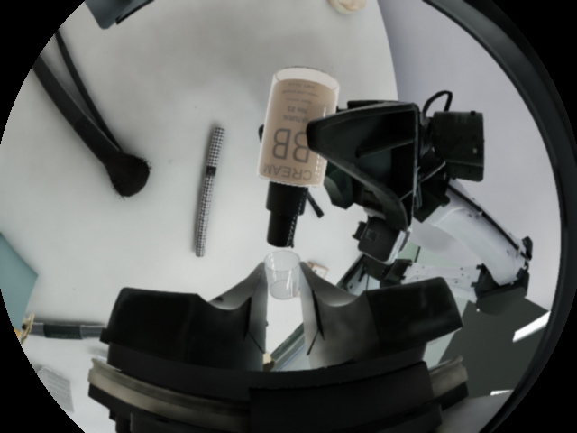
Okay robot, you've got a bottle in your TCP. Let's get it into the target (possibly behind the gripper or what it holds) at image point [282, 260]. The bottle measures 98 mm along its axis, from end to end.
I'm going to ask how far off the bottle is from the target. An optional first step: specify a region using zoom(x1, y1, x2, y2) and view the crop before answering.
zoom(210, 120, 360, 270)
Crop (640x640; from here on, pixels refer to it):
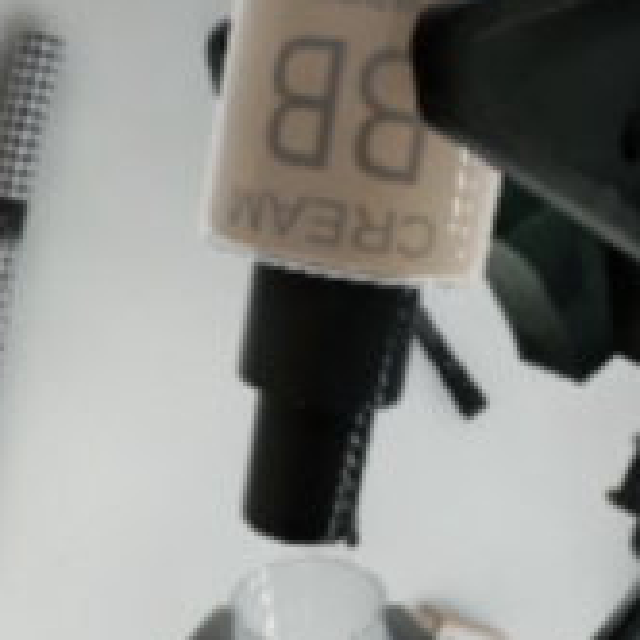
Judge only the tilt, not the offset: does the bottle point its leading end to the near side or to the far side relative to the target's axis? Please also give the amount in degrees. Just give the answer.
8° to the near side
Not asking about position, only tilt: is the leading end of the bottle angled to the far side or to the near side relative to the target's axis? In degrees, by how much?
8° to the near side
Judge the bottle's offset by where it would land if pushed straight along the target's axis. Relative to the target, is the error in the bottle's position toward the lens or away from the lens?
Away from the lens
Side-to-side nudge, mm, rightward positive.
1 mm
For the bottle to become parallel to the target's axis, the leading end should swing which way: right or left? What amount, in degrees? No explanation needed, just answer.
11° right
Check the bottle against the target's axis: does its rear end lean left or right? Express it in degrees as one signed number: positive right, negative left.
11
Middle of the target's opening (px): (308, 598)
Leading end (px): (296, 525)
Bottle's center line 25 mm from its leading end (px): (324, 353)
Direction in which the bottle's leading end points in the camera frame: [-0.16, 0.95, 0.27]
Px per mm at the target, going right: 6.9
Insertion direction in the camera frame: [0.02, 0.91, 0.41]
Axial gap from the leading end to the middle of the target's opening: 11 mm
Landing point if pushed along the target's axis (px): (299, 587)
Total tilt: 14°
